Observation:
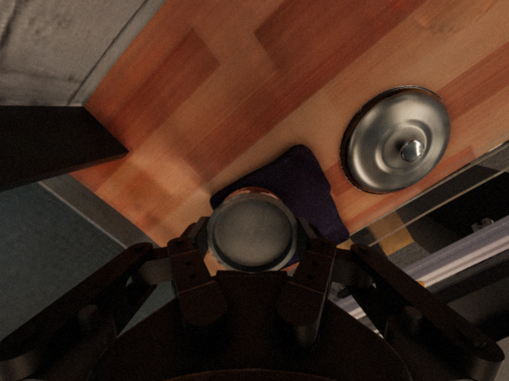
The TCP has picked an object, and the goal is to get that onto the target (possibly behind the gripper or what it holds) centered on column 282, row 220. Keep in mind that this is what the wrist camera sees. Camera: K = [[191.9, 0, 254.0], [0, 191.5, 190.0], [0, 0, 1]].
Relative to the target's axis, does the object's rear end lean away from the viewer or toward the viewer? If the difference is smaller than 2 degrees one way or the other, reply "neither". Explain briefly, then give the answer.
If it were straight, the object would be seen about 32° from end-on
It's seen about 23° from end-on
Its rear end leans 32 - 23 = 9° toward the viewer, so its leading end points away from the viewer
Answer: toward

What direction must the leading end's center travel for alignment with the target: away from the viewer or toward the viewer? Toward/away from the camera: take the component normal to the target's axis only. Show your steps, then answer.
Leading end at (252, 220), target at (282, 220)
Gap along the axis ≈ 8.3 mm
Pushed straight on, it lands at (252, 215)
Its miss has a component of 9.2 px toward the viewer
Scale that way ≈ 0.93 px/mm
Offset = 9.2 / 0.93 = 9.9 mm
Answer: away
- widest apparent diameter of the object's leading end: 70 px
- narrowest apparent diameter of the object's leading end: 64 px
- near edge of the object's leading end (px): (247, 186)
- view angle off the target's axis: 33 degrees
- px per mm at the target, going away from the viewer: 0.9
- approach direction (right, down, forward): [-0.01, -0.39, 0.92]
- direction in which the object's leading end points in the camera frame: [0.00, -0.25, 0.97]
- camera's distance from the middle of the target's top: 18.3 cm
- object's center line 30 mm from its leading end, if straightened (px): (252, 242)
